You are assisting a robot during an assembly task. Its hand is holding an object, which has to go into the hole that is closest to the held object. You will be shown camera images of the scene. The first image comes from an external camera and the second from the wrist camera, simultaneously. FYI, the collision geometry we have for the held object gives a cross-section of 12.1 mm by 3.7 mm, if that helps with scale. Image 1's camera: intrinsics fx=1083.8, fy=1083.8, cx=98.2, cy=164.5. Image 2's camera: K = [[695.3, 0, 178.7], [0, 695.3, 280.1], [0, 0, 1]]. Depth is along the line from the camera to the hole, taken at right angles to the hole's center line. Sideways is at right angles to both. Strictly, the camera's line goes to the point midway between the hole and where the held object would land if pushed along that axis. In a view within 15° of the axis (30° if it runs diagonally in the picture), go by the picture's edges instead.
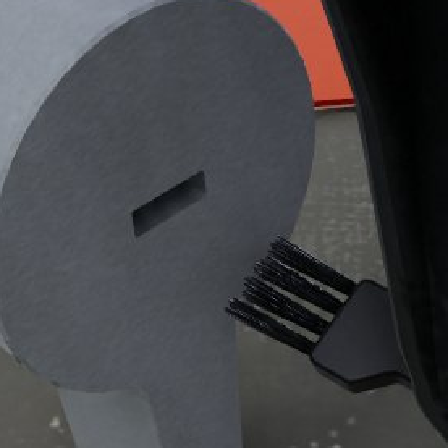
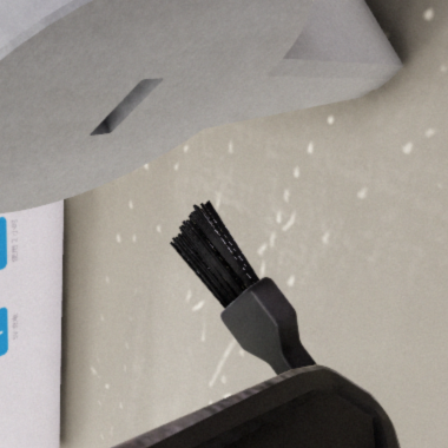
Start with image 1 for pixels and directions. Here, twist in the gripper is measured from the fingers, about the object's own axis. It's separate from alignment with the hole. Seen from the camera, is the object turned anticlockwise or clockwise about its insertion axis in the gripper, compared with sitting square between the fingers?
Anticlockwise
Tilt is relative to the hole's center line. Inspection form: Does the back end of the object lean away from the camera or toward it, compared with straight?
The back end leans 8° away from the camera.
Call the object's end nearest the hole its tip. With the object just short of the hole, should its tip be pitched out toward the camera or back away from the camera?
Back away from the camera
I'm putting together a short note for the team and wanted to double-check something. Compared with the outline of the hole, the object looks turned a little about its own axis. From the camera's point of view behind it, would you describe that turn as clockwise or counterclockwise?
Counterclockwise
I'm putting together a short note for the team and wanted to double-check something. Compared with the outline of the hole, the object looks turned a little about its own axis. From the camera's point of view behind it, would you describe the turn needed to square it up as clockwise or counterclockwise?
Clockwise
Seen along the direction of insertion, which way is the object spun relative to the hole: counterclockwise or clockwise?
It's spun counterclockwise.
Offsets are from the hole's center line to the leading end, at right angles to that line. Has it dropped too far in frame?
Yes
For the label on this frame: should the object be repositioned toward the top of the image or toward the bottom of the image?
Top
